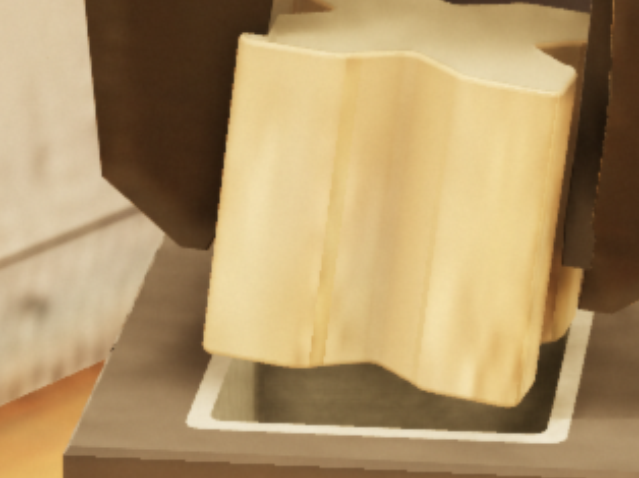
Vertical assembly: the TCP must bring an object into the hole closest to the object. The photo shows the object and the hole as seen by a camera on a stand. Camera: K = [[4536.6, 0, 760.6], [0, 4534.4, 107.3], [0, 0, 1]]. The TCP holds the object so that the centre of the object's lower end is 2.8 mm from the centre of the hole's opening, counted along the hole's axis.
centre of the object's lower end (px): (394, 333)
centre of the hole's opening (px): (396, 365)
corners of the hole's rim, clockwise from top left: (254, 299), (572, 314), (549, 436), (208, 420)
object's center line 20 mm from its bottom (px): (426, 87)
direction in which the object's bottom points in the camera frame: [-0.14, 0.95, 0.27]
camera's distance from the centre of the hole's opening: 35.4 cm
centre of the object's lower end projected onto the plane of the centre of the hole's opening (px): (393, 367)

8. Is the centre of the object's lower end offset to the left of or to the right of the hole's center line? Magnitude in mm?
0 mm

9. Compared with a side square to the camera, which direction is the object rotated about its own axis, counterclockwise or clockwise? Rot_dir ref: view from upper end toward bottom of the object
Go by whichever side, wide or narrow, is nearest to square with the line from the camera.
clockwise

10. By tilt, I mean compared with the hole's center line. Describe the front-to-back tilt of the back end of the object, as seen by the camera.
Leaning away from the camera

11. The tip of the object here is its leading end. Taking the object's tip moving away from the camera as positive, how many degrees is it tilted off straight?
-2°

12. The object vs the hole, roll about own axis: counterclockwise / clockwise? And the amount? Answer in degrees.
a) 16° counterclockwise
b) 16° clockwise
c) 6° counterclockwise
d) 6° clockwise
d

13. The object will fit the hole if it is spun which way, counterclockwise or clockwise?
counterclockwise

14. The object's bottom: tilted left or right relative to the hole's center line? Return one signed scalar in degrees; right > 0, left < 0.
-6

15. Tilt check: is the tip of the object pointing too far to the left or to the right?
left

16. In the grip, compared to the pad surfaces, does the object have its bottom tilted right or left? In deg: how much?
0°
